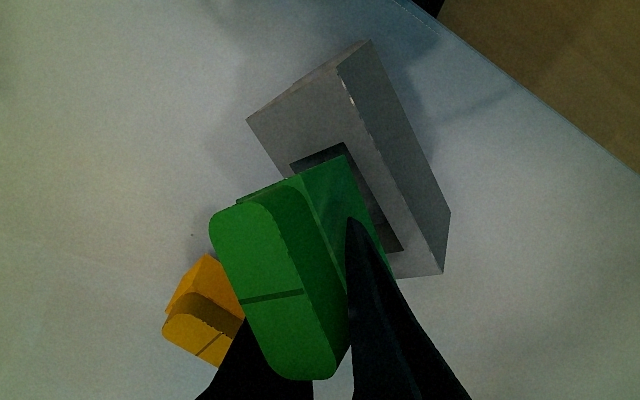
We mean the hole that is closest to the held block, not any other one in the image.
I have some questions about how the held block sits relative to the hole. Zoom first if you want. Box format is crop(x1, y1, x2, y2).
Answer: crop(110, 20, 490, 400)
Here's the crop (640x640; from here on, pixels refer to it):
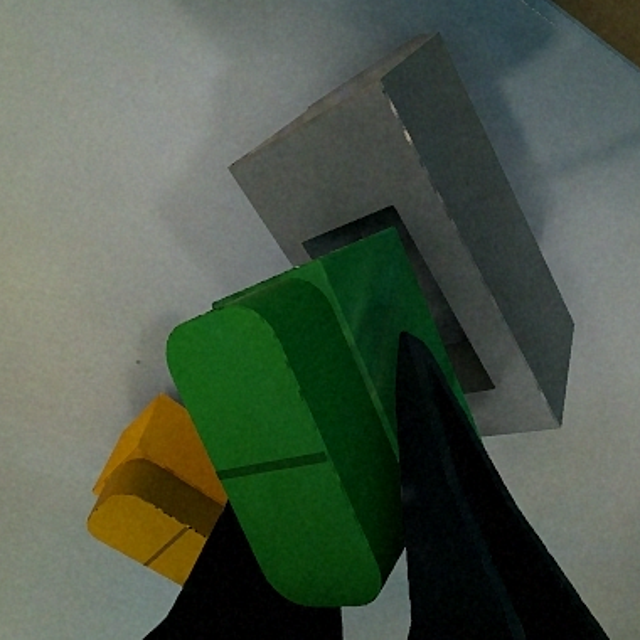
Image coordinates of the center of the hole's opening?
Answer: (399, 316)
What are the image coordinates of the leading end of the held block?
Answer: (390, 353)
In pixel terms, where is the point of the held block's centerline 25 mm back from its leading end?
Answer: (348, 392)
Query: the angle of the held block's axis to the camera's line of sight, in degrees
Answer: 32
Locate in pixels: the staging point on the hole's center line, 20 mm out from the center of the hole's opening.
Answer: (376, 361)
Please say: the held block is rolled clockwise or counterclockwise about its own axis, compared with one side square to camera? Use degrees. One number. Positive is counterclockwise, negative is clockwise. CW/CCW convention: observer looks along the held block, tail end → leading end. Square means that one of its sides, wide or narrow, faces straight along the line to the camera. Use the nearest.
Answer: -24
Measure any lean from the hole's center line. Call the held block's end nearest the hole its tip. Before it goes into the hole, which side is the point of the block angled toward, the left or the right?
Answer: It's angled toward the right.
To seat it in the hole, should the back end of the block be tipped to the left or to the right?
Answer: right
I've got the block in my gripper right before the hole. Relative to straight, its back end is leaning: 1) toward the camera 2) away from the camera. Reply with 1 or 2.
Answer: 1
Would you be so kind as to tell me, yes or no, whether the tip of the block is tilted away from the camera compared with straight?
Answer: Yes
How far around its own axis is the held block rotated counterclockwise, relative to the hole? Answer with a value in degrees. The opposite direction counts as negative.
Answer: 1
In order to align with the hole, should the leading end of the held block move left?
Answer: Yes
